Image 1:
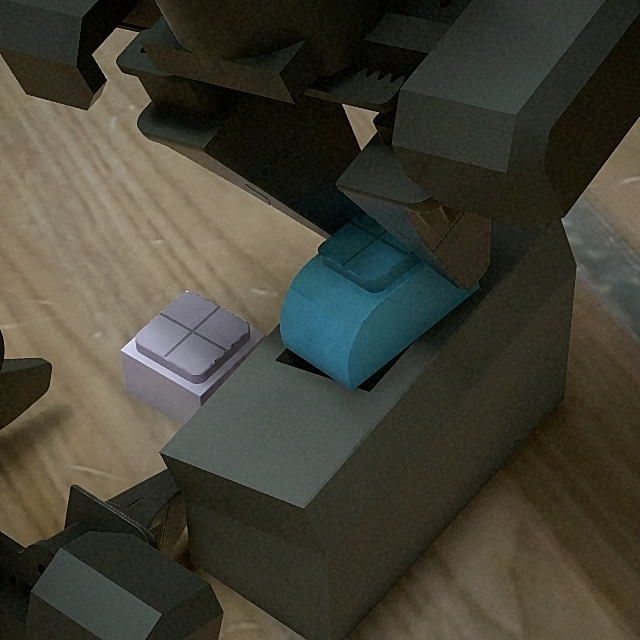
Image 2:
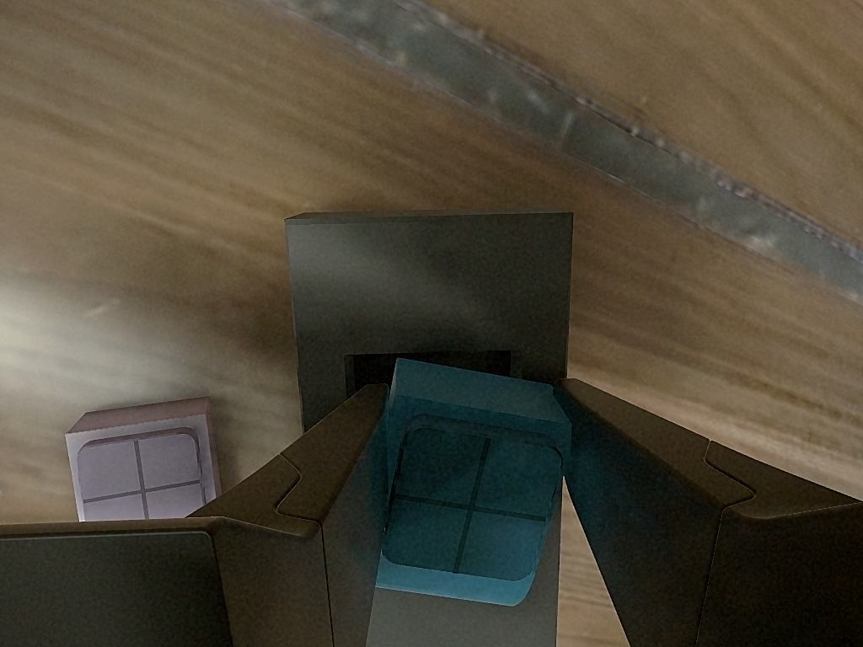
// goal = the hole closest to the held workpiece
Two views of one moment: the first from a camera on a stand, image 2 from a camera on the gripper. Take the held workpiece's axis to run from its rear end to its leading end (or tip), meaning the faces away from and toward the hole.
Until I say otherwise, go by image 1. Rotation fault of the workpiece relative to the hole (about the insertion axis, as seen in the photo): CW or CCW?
CW

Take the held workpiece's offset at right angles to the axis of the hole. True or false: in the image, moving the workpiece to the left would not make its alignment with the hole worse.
True

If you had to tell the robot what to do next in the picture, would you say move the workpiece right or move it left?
I'd say move it left.

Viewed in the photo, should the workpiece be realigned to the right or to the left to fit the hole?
Left

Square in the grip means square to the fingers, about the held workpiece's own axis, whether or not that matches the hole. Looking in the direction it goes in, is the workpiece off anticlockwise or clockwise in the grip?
clockwise

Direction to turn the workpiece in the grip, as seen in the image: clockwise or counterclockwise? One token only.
counterclockwise

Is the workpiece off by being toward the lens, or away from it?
Toward the lens, 3.2 mm.
